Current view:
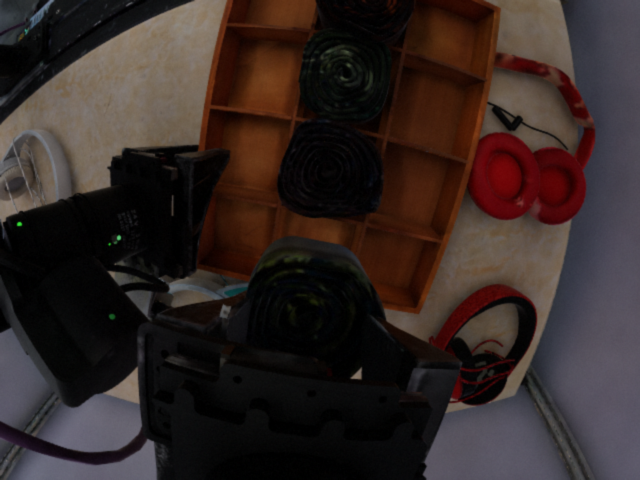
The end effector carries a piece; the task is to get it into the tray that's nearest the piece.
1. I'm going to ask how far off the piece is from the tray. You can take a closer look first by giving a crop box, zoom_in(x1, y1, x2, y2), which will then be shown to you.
zoom_in(150, 140, 450, 440)
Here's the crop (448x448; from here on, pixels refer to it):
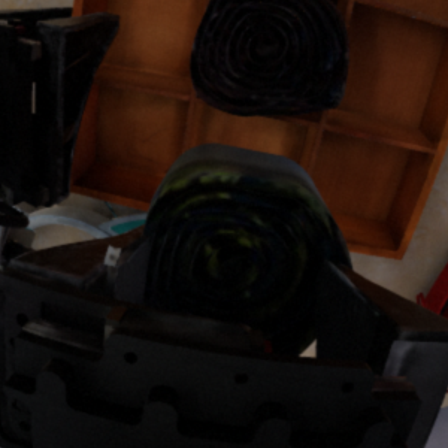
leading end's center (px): (237, 224)
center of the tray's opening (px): (245, 172)
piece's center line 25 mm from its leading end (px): (237, 244)
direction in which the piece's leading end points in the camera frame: [-0.03, -0.20, 0.98]
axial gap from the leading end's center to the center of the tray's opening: 74.5 mm
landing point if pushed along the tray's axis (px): (247, 165)
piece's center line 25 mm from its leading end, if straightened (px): (232, 252)
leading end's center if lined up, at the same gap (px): (234, 232)
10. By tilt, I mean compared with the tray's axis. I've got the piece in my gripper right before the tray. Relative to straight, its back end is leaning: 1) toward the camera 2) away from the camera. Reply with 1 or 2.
1
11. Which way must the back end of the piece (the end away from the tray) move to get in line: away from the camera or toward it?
Away from the camera
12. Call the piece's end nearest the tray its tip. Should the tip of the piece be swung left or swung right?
It should be swung right.
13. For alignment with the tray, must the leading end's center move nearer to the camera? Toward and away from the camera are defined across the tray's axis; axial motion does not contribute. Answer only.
no
